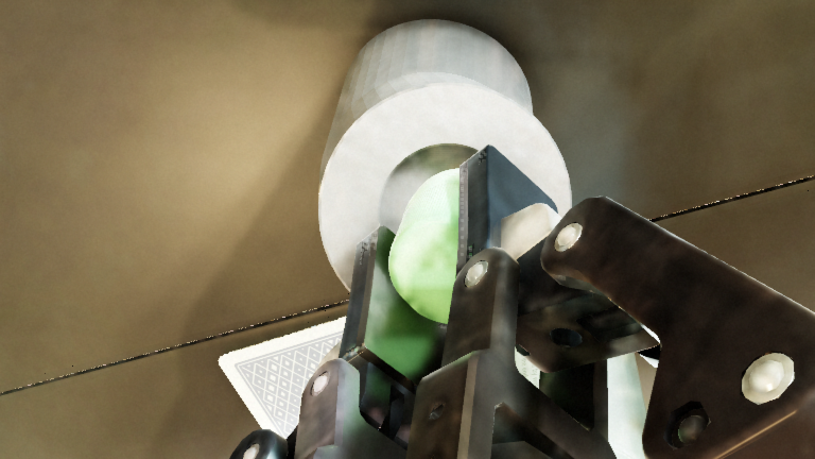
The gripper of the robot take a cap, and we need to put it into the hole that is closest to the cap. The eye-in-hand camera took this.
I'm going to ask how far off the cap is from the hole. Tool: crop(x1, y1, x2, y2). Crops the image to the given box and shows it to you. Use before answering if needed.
crop(300, 10, 590, 300)
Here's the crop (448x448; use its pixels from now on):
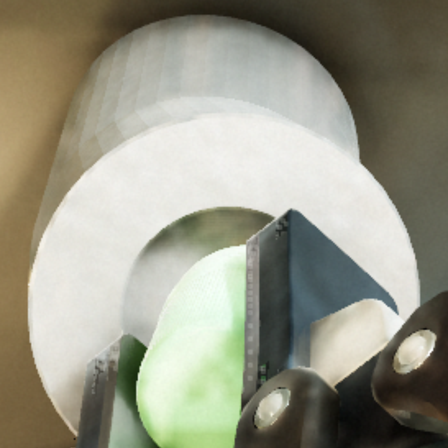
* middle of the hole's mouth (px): (226, 312)
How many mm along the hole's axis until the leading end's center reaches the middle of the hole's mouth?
Hard to tell from nearly end-on: about 0 to 22 mm. A side view would help.
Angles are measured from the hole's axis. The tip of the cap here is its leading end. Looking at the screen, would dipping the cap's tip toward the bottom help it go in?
Yes
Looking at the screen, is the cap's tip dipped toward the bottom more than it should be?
No
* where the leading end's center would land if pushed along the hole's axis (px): (248, 312)
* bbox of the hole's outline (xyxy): [119, 206, 331, 414]
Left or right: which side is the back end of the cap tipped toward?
Left
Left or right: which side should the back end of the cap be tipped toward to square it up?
Right
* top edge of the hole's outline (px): (227, 205)
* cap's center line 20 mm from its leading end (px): (233, 398)
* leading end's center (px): (257, 326)
